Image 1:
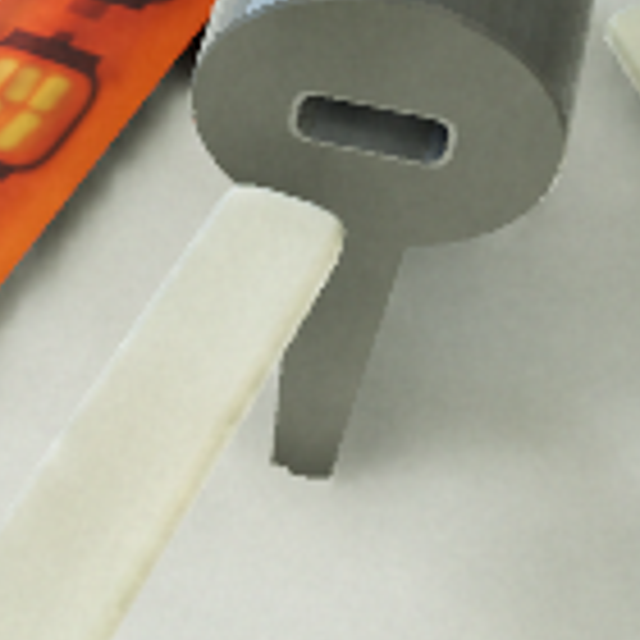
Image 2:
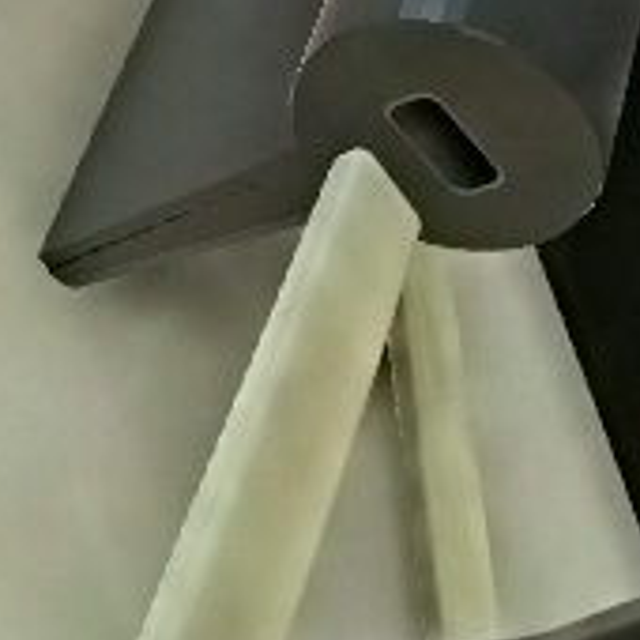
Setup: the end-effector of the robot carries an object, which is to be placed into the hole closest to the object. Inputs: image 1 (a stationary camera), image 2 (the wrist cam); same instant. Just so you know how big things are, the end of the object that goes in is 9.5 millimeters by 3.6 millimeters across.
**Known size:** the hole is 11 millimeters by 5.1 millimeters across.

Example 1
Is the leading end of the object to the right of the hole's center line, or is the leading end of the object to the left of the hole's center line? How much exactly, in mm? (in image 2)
left, 4 mm
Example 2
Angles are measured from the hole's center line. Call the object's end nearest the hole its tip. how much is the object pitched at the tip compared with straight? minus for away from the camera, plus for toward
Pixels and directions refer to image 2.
-15°
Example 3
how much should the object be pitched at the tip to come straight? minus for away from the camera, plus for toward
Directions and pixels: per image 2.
+15°
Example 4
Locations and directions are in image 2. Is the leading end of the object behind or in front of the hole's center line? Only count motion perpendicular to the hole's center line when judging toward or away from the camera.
in front
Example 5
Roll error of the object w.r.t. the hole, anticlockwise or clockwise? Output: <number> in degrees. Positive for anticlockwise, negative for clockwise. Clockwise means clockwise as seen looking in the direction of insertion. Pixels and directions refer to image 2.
1
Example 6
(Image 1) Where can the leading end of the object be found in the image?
(291, 208)
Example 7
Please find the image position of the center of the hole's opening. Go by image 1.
(371, 129)
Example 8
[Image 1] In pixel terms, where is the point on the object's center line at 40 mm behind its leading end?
(60, 571)
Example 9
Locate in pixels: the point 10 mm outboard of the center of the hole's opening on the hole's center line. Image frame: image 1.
(346, 230)
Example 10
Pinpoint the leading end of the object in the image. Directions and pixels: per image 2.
(381, 184)
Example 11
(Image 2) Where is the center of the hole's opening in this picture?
(444, 144)
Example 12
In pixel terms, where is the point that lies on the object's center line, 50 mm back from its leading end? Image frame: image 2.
(227, 606)
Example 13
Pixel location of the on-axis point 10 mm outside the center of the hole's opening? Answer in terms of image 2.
(418, 231)
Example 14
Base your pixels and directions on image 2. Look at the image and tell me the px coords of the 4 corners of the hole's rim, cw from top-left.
(383, 110), (431, 93), (505, 179), (457, 193)
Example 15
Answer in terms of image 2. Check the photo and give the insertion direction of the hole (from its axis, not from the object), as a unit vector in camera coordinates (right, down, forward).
[0.33, -0.85, 0.40]
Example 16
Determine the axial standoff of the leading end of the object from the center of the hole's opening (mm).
8 mm
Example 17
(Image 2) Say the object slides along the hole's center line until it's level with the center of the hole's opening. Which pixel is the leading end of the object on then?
(403, 116)
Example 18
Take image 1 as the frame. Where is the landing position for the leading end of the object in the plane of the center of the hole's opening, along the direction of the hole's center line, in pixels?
(313, 129)
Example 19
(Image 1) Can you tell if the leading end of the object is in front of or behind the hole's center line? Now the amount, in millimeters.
behind, 2 mm
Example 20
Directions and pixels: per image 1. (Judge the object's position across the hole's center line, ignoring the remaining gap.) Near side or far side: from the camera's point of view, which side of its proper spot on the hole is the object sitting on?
Far side
